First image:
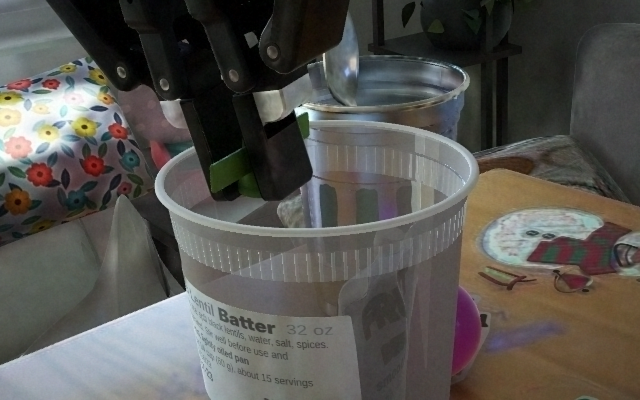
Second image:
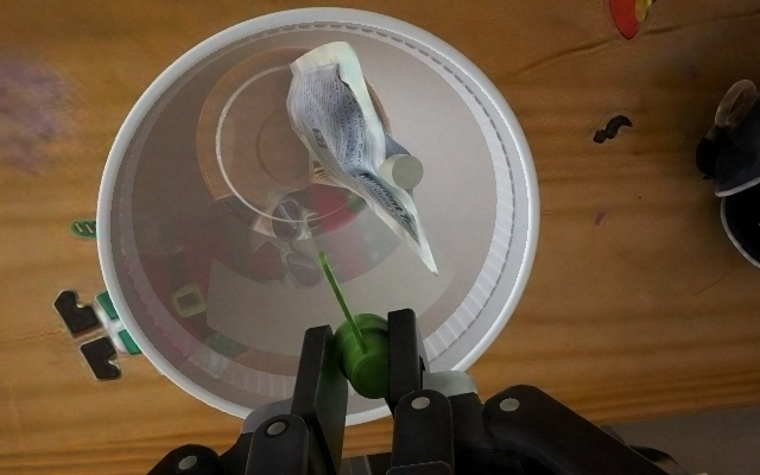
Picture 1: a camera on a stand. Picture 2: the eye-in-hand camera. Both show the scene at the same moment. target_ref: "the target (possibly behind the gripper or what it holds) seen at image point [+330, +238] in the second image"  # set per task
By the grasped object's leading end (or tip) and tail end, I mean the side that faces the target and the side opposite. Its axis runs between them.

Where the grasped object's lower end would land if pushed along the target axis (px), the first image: [265, 197]
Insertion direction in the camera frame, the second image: [-0.17, -0.29, 0.94]
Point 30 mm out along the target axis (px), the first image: [311, 89]
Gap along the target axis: 2.8 mm
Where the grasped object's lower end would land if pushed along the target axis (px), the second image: [363, 339]
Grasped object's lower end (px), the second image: [364, 343]
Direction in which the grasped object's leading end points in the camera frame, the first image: [0.04, 0.94, 0.34]
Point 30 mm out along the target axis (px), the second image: [344, 277]
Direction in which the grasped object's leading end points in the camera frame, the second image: [-0.16, -0.27, 0.95]
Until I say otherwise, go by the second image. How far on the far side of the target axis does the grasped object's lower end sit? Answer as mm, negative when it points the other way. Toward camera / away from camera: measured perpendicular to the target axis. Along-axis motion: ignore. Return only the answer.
+31.1
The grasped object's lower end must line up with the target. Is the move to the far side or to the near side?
Near side
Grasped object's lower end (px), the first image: [265, 189]
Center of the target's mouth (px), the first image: [316, 169]
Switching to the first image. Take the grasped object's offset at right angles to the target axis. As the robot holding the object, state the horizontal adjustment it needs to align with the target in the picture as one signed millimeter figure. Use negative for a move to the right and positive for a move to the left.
-18.3 mm
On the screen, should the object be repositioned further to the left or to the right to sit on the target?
It should be repositioned further to the right.
